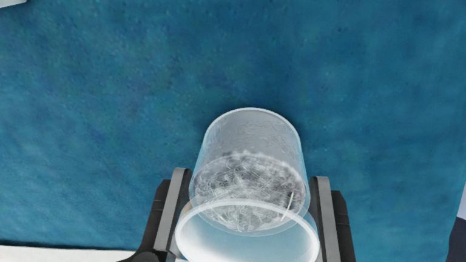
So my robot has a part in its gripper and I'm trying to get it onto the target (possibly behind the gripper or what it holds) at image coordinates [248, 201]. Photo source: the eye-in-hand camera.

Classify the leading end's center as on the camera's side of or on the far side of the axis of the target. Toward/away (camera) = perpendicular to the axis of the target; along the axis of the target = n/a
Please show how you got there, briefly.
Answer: Leading end at [246, 233], target at [248, 201]
Gap along the axis ≈ 15.3 mm
Pushed straight on, it lands at [247, 204]
Its miss has a component of 3.6 px away from the camera
Scale that way ≈ 1.39 px/mm
Offset = 3.6 / 1.39 = 2.6 mm
So: Far side

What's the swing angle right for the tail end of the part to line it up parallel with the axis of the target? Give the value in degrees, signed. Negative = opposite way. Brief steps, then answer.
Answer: Leading end at [246, 233]
10 mm back along its center line: [244, 255]
If it were straight, that would be at [244, 254]
The difference has a component of 0.3 px left
At about 2.49 px/mm, that's 0.3 / 2.49 = 0.1 mm
Its tail end leans asin(0.1 / 10) = 1° that way, so its leading end points right
So: 1
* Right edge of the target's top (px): [310, 206]
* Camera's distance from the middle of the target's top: 13.0 cm
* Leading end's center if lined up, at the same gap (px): [246, 229]
